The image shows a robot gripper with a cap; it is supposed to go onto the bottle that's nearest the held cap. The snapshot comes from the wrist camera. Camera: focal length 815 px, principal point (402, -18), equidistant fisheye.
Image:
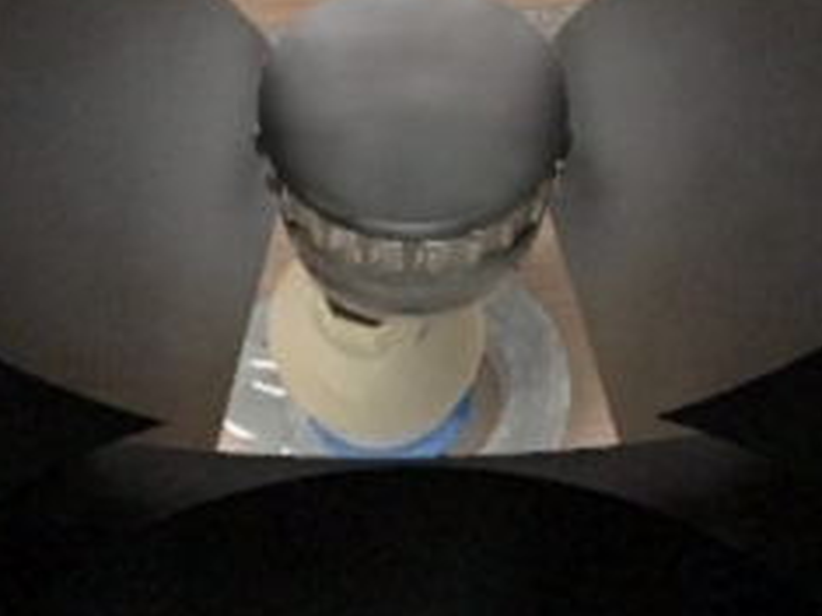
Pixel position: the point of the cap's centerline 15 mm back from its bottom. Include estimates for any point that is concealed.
(412, 154)
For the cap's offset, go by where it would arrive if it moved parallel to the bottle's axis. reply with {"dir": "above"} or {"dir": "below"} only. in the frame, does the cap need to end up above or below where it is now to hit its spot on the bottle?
{"dir": "above"}
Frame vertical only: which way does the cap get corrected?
Toward the top
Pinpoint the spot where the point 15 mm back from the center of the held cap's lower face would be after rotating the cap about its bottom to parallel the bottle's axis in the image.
(413, 164)
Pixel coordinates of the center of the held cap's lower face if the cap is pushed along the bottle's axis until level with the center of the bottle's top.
(409, 316)
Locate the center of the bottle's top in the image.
(370, 274)
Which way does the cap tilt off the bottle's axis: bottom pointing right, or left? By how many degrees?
0°
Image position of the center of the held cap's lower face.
(412, 206)
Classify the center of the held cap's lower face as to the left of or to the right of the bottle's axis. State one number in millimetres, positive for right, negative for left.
8.6
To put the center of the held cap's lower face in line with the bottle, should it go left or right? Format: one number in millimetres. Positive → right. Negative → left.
-8.6
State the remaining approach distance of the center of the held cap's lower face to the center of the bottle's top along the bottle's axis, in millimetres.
Hard to tell from nearly end-on: probably 70 to 90 mm. A look from the side would help.
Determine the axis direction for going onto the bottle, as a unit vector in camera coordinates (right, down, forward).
[0.00, 0.57, 0.82]
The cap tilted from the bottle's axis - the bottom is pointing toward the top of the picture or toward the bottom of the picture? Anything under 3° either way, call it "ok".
down
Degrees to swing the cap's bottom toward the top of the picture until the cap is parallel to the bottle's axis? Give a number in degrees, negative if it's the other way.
5
